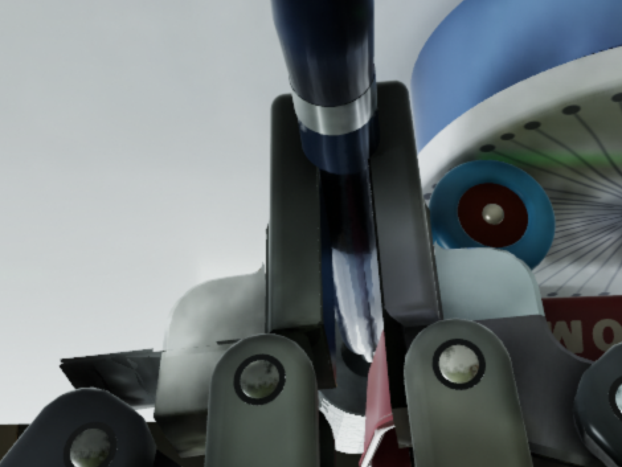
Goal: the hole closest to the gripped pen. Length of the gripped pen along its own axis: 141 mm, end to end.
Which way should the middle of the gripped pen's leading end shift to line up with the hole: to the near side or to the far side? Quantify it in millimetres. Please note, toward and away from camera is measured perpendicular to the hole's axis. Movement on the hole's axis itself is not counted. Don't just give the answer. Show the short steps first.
Leading end at (370, 354), hole at (367, 349)
Gap along the axis ≈ 6.3 mm
Pushed straight in, it lands at (367, 363)
Its miss has a component of 13.4 px to the near side
Scale that way ≈ 4.57 px/mm
Offset = 13.4 / 4.57 = 2.9 mm
So: 2.9 mm to the far side
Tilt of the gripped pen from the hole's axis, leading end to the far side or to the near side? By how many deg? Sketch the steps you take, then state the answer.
Leading end at (370, 354)
50 mm back along its center line: (355, 244)
If it were straight, that would be at (400, 262)
The difference has a component of 4.4 px to the far side
At about 5.68 px/mm, that's 4.4 / 5.68 = 0.8 mm
Its rear end leans asin(0.8 / 50) = 1° that way, so its leading end points to the near side
So: 1° to the near side
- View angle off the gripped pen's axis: 21°
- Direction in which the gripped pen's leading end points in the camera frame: [0.06, 0.59, 0.80]
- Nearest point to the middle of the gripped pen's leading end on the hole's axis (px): (370, 339)
